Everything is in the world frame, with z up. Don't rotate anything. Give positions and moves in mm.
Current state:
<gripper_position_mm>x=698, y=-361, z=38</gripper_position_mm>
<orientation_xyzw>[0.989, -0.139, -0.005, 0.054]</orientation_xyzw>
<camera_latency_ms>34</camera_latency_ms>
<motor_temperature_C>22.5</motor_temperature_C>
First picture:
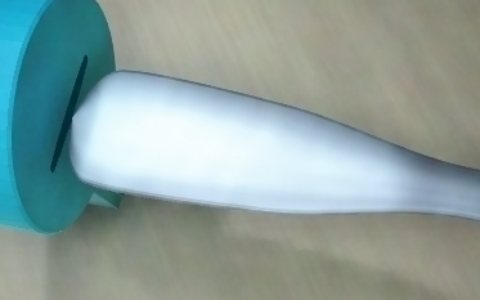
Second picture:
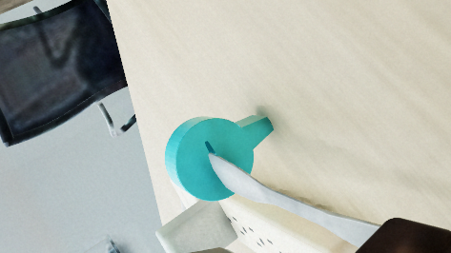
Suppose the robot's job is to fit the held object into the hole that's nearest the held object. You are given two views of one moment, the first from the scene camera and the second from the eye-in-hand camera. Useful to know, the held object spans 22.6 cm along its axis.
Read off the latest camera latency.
34 ms

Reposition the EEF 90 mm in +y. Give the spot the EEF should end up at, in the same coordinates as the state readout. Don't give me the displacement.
x=698, y=-271, z=38
